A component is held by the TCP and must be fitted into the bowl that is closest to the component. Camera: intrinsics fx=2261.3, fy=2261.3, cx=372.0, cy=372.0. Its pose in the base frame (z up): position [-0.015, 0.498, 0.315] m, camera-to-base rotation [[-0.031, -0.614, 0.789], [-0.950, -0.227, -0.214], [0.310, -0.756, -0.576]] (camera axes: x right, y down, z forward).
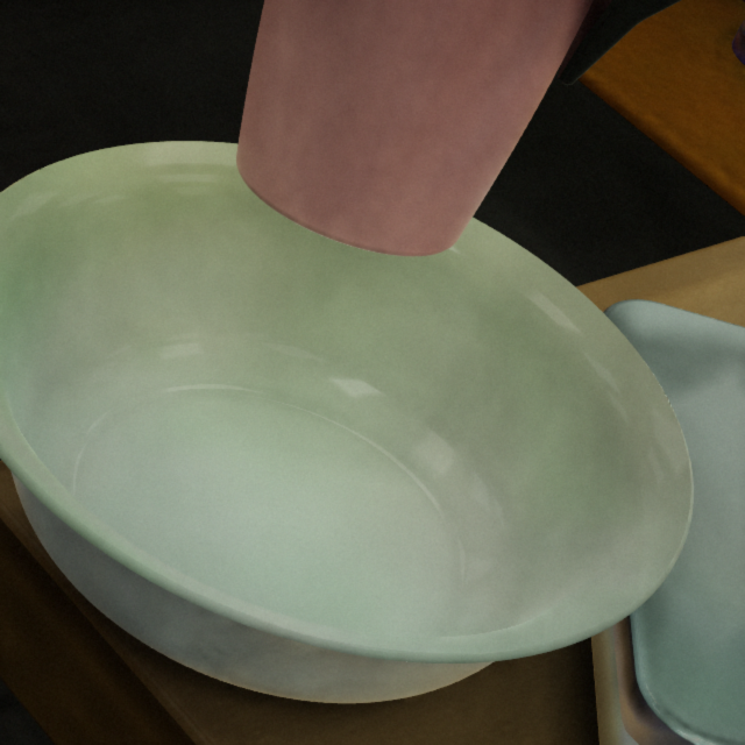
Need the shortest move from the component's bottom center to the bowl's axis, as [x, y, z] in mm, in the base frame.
[-18.9, -5.3, 0.0]
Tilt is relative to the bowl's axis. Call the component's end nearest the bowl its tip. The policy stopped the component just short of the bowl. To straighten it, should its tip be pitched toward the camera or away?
Its tip should be pitched away from the camera.
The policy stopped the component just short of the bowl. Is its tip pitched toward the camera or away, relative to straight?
Its tip is pitched toward the camera.
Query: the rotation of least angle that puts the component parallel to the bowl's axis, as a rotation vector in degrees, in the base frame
[-2, -10, 0]
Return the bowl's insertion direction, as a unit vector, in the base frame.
[0.00, 0.00, -1.00]
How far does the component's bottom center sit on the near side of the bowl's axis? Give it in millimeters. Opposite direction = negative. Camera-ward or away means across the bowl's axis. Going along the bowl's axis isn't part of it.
-17.2
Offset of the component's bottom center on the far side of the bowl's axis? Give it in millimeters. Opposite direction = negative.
17.2
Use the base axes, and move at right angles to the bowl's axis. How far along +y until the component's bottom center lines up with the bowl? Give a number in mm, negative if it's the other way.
-5.3
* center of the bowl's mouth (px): (331,368)
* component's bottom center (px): (346,201)
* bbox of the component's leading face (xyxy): [234, 145, 456, 260]
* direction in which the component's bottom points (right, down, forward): [-0.33, 0.84, 0.42]
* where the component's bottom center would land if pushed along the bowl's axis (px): (305,307)
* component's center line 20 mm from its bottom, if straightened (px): (376,120)
